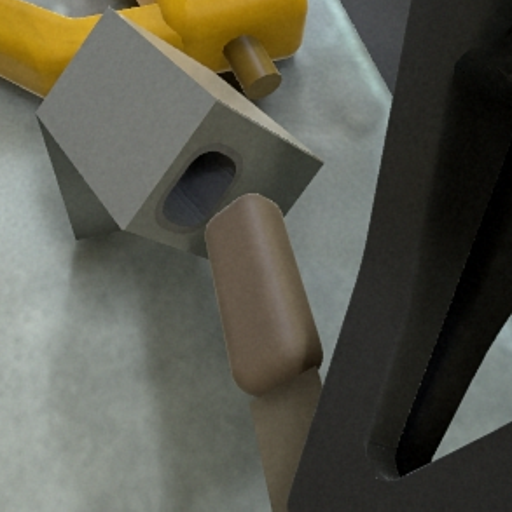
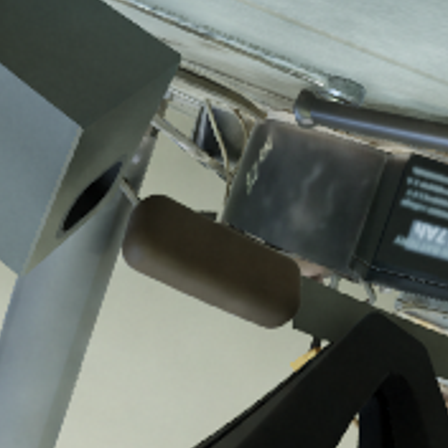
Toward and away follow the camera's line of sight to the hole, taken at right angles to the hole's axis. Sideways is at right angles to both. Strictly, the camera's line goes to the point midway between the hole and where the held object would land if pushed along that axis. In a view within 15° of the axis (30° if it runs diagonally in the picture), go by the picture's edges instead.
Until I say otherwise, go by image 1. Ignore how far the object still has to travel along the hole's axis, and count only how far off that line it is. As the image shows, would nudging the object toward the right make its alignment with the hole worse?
Yes

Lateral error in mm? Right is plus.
3 mm

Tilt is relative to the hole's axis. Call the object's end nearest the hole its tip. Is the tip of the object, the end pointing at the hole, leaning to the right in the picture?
Yes

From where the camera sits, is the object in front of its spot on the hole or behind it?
behind

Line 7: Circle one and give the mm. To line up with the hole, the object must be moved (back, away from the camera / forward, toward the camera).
Forward, toward the camera, 2 mm
